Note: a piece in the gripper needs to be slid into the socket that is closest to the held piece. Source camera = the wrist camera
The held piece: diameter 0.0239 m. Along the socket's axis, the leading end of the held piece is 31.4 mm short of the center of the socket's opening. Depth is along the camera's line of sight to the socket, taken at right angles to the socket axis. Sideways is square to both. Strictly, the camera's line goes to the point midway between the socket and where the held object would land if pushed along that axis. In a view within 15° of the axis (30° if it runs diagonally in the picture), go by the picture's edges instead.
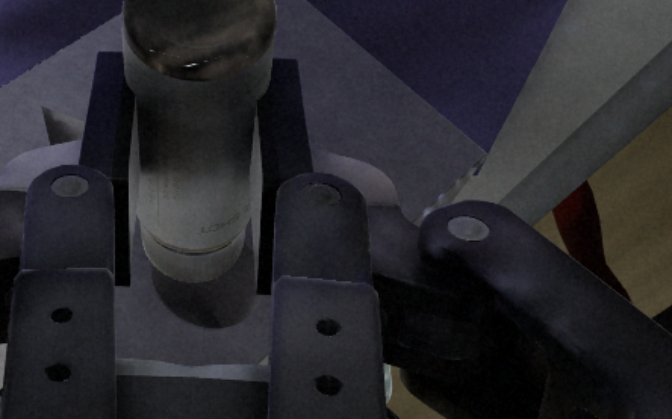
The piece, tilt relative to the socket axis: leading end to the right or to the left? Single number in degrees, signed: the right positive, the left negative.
10

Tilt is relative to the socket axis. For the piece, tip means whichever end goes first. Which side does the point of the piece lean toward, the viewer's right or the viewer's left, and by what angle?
The viewer's right, 10°

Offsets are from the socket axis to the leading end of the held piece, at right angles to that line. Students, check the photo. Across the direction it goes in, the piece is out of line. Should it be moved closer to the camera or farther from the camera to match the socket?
Farther

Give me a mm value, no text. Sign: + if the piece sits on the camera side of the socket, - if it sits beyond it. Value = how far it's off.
12.4

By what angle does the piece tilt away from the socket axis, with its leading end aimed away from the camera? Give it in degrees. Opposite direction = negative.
7

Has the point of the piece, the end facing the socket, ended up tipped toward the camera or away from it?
Away from it

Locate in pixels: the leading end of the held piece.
(192, 237)

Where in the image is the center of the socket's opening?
(207, 274)

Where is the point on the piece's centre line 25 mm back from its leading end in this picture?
(194, 176)

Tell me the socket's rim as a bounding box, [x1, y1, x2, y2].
[150, 224, 263, 328]

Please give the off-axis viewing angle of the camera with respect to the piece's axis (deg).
27

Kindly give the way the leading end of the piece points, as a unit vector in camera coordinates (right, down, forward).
[0.06, 0.59, 0.81]

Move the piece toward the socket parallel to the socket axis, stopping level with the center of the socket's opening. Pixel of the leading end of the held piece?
(162, 304)

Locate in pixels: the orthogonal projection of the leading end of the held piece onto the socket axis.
(241, 206)
